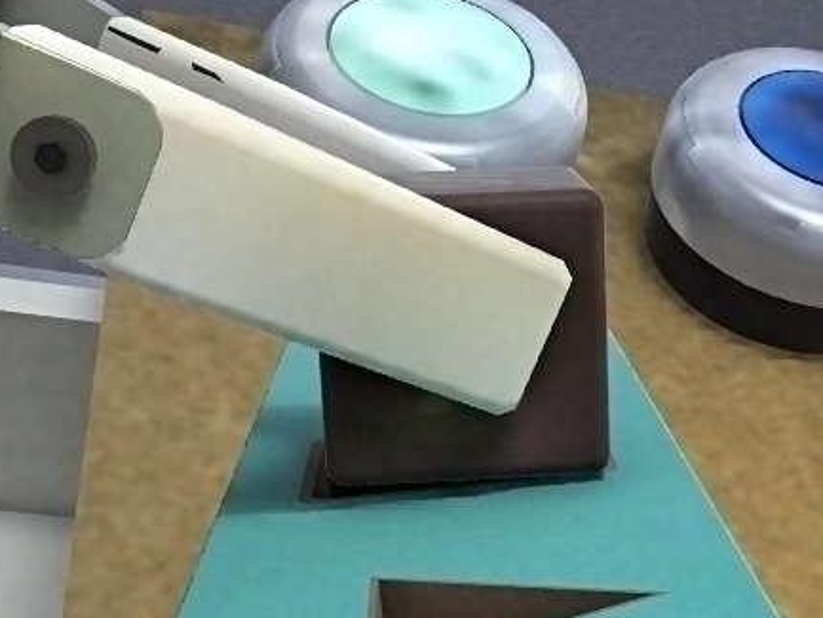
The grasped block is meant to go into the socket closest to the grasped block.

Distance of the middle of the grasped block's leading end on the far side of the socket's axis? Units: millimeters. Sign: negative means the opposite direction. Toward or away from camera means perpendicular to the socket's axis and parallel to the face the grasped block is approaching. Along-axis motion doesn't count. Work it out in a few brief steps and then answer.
Leading end at (465, 452), socket at (455, 454)
Gap along the axis ≈ 1.6 mm
Pushed straight in, it lands at (466, 465)
Its miss has a component of 12.3 px to the near side
Scale that way ≈ 1.78 px/mm
Offset = 12.3 / 1.78 = 6.9 mm
So: -6.9

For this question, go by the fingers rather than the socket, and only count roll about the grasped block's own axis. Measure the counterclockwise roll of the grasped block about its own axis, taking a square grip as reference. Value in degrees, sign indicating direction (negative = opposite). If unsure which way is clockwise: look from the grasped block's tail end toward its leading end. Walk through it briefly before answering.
Across its leading end, its midline runs from (331, 458) to (597, 446)
Square in the fingers, that would run from (332, 456) to (597, 448)
So it's rolled about 5° counterclockwise
So: 5

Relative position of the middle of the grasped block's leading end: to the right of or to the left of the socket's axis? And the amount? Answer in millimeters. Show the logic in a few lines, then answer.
Leading end at (465, 452), socket at (455, 454)
Gap along the axis ≈ 1.6 mm
Pushed straight in, it lands at (466, 465)
Its miss has a component of 9.4 px right
Scale that way ≈ 8.33 px/mm
Offset = 9.4 / 8.33 = 1.1 mm
So: Right, 1.1 mm

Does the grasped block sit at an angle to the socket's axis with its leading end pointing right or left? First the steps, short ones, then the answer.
Leading end at (465, 452)
30 mm back along its center line: (453, 196)
If it were straight, that would be at (438, 197)
The difference has a component of 15.5 px right
At about 8.75 px/mm, that's 15.5 / 8.75 = 1.8 mm
Its tail end leans asin(1.8 / 30) = 3° that way, so its leading end points left
So: Left

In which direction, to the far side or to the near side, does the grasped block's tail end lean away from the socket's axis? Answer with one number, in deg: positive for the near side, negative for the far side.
1

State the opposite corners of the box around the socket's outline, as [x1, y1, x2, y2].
[310, 413, 605, 500]

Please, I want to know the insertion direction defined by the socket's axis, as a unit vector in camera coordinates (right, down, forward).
[0.09, 0.96, 0.26]

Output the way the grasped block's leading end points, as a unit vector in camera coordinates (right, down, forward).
[0.03, 0.96, 0.27]

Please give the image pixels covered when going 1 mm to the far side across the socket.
1.7
